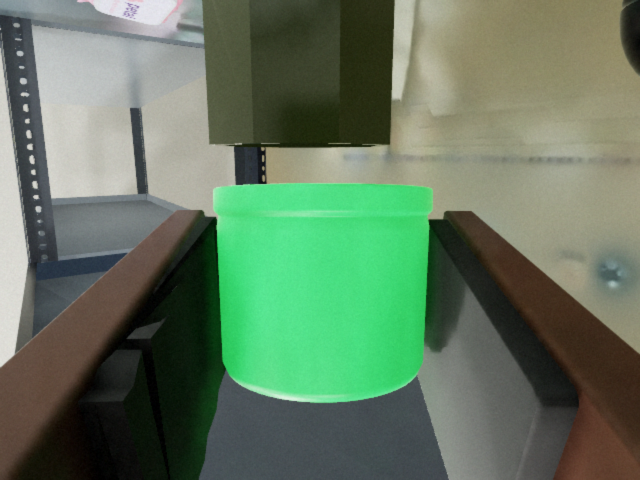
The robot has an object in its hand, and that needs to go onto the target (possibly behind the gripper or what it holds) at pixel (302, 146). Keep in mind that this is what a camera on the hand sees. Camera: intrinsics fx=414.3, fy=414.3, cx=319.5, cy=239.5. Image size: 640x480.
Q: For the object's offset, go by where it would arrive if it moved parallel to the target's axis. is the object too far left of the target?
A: no
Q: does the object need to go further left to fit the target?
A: yes
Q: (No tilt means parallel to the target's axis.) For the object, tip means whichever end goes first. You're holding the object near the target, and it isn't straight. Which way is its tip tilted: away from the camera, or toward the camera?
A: away
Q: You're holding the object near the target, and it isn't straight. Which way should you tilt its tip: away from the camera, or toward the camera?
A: toward
